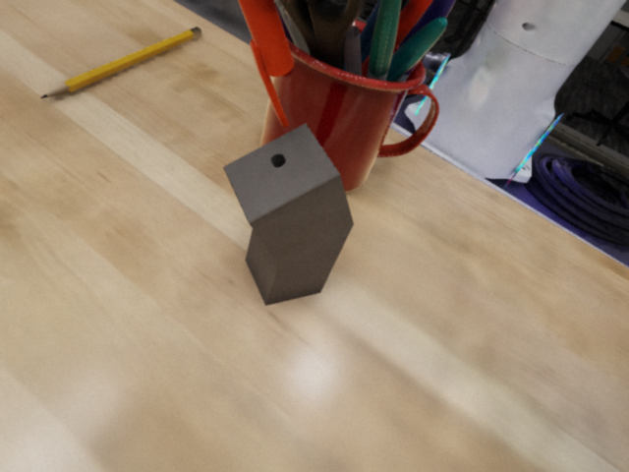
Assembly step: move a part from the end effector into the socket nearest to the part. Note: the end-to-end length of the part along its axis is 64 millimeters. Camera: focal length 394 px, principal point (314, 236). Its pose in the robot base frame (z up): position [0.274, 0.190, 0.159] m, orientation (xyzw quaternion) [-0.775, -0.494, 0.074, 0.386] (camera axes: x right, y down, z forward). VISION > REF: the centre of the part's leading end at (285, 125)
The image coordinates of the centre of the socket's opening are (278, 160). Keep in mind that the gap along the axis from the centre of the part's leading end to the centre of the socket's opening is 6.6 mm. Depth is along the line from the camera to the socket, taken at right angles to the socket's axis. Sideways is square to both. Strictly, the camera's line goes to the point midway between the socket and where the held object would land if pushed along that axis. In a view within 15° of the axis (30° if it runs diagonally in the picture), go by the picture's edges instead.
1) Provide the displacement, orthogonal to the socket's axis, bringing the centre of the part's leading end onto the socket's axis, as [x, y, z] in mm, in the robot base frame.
[6.2, -7.4, -4.7]

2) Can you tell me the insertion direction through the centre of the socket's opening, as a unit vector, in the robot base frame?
[0.00, 0.54, -0.84]

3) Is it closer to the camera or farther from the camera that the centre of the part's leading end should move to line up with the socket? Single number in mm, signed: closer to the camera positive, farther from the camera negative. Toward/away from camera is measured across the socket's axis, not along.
7.7

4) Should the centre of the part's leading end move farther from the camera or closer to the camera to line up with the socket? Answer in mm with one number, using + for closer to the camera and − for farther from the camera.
7.7

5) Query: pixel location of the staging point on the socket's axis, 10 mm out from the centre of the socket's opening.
(269, 142)

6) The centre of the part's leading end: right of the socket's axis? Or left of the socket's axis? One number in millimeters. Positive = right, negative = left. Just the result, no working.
7.5

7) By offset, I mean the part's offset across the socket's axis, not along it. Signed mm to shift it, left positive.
7.5 mm

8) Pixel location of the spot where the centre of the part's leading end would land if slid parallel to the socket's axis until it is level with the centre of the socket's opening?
(290, 138)

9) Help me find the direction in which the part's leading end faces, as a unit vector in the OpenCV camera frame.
[0.22, 0.47, 0.86]

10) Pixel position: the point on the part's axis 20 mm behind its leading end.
(267, 81)
